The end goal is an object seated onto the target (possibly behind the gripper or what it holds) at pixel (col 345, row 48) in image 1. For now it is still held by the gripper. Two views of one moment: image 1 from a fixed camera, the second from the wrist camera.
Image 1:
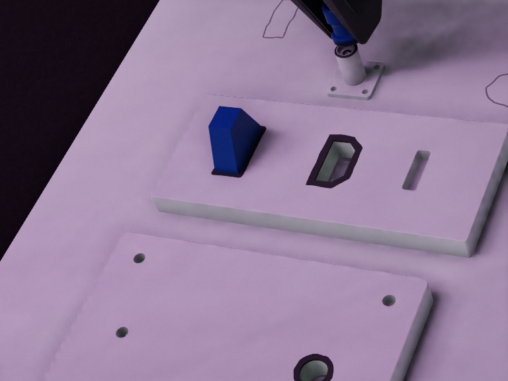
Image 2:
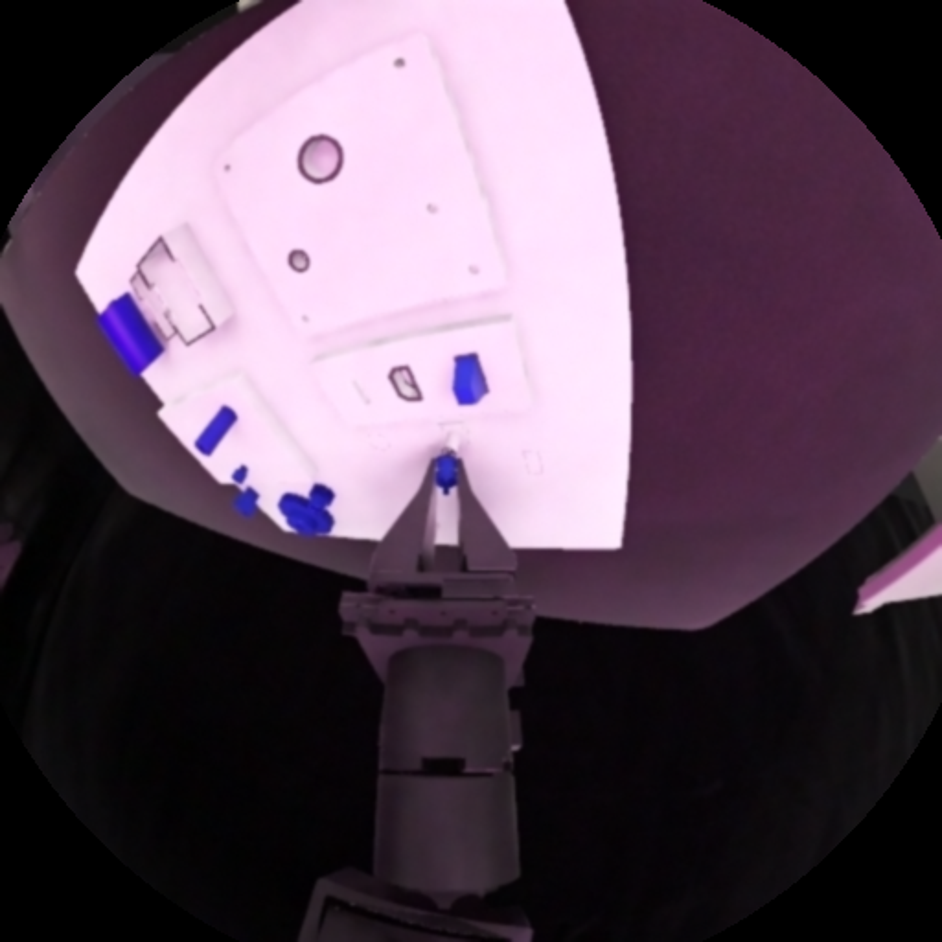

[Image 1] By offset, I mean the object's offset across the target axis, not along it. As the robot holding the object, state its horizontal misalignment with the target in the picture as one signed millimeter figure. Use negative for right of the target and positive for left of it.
-4 mm

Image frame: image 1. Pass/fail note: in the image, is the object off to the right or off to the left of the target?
Off to the right

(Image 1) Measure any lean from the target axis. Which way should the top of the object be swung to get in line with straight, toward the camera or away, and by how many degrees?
Toward the camera, 13°

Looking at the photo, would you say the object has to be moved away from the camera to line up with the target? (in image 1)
No

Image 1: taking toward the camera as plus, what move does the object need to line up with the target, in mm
+2 mm

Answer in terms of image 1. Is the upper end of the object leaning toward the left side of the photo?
Yes

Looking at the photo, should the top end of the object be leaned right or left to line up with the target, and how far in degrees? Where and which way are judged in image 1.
Right, 4°
